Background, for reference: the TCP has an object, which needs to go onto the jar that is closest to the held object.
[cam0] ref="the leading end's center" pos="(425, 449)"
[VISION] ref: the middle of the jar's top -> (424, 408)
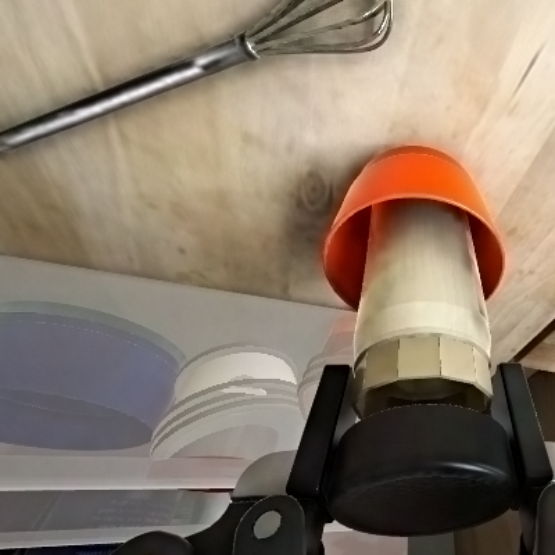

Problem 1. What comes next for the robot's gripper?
Swing the object's rear end 9° away from the camera, pivoting on its leading end. Shift the object 2 mm towards the camera. Then push it straight on.
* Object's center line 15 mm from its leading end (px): (425, 507)
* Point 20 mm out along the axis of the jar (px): (425, 480)
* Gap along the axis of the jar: 11 mm
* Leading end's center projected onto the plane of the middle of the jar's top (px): (424, 410)
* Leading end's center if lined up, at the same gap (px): (424, 447)
